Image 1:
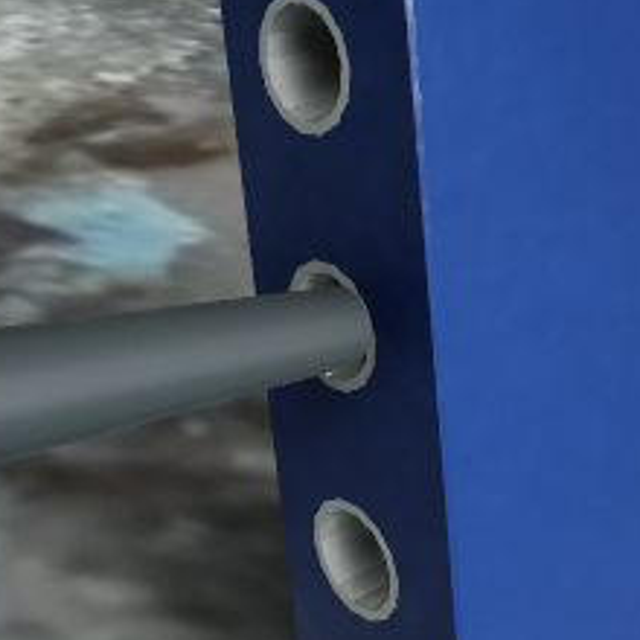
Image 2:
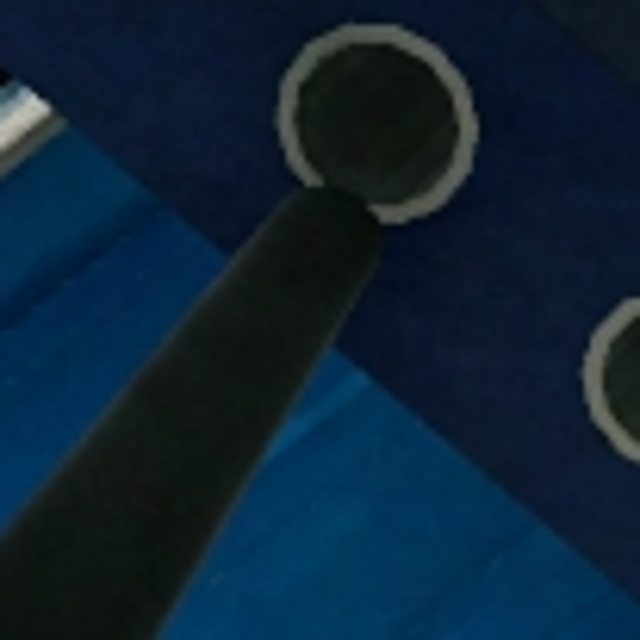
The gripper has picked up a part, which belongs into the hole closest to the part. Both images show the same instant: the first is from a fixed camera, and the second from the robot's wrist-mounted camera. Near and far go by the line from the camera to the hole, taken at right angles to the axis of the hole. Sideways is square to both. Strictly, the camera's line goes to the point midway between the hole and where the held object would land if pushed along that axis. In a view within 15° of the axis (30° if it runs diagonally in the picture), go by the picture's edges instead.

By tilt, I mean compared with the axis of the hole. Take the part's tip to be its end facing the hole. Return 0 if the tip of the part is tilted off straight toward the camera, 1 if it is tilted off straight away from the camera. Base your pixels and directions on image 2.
1
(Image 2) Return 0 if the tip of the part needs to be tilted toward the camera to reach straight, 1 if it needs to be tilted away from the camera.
0
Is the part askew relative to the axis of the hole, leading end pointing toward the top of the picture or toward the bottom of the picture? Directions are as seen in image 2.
Up
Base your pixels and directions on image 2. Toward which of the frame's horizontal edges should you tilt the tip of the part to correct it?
Toward the bottom edge
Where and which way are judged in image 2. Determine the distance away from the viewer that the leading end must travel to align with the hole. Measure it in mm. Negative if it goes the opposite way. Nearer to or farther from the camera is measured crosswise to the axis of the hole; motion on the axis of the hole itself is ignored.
-5.9
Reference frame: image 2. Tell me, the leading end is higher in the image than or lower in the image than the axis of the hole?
Lower
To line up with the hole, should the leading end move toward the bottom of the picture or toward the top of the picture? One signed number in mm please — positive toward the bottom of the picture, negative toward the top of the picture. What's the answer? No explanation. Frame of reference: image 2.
-3.3
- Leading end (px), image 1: [344, 326]
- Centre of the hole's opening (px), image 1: [330, 326]
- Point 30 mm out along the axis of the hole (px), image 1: [56, 428]
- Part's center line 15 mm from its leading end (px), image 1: [206, 353]
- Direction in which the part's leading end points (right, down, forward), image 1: [0.77, -0.13, 0.62]
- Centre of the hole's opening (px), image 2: [374, 125]
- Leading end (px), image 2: [325, 236]
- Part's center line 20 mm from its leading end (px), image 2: [213, 394]
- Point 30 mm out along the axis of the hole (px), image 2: [142, 332]
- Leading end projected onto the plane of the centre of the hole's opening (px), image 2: [348, 216]
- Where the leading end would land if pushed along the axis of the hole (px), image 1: [370, 316]
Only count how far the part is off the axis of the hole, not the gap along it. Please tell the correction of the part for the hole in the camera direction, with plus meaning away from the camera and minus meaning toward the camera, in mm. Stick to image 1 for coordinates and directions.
+6.7 mm
